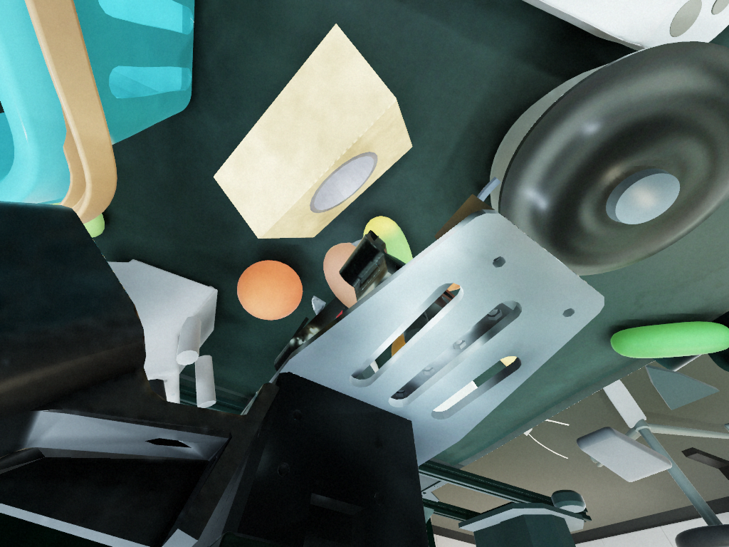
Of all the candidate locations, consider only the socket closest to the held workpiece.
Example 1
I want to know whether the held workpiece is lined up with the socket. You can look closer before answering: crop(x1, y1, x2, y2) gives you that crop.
crop(210, 90, 420, 300)
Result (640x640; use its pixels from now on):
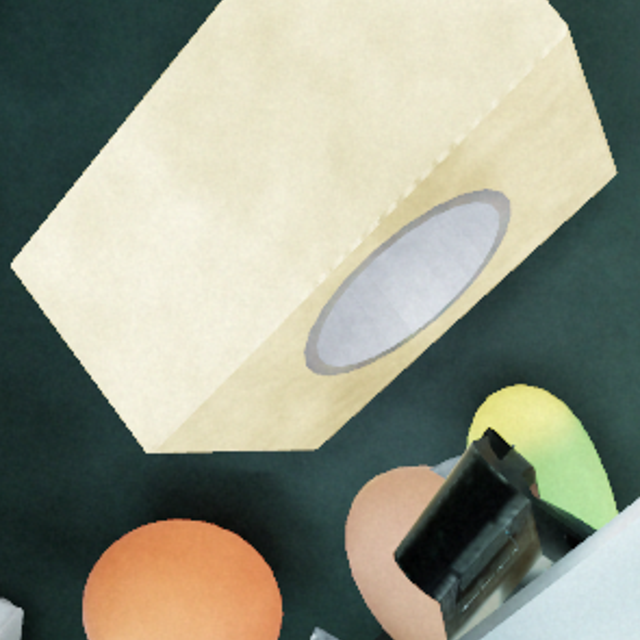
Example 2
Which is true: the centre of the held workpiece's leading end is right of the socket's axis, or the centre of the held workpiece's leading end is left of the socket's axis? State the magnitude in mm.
left, 32.5 mm
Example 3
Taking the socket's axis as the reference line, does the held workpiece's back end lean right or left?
right
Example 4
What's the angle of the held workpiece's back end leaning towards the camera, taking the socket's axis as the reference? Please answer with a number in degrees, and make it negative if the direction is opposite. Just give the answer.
3
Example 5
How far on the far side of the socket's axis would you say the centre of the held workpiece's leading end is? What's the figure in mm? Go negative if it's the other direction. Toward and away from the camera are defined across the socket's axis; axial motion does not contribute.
21.2
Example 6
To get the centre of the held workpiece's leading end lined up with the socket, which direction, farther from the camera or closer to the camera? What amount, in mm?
closer, 21.2 mm
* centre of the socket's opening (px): (409, 290)
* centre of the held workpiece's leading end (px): (363, 490)
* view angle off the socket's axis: 69°
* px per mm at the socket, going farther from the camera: 2.0
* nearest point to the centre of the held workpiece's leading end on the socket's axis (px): (474, 375)
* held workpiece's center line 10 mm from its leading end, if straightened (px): (390, 526)
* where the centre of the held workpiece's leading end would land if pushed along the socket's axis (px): (307, 415)
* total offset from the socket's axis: 38.8 mm
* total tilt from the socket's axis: 12°
